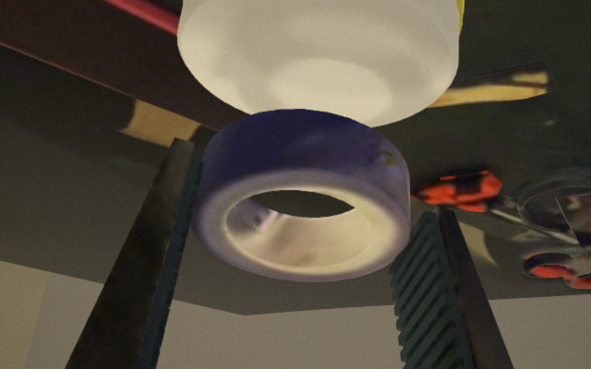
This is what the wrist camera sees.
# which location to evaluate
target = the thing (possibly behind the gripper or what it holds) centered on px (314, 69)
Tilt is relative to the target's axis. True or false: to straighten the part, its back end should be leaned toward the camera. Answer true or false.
false

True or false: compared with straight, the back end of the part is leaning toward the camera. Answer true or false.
true

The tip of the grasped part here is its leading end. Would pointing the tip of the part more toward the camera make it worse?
No

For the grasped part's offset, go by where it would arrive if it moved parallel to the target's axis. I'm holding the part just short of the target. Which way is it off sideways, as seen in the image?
Right.

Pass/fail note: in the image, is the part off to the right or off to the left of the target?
Off to the right

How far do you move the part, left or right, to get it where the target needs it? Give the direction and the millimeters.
1 mm left

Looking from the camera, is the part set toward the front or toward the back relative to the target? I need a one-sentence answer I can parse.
It is set toward the back.

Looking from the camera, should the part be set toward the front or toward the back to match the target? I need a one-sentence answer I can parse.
It should be set toward the front.
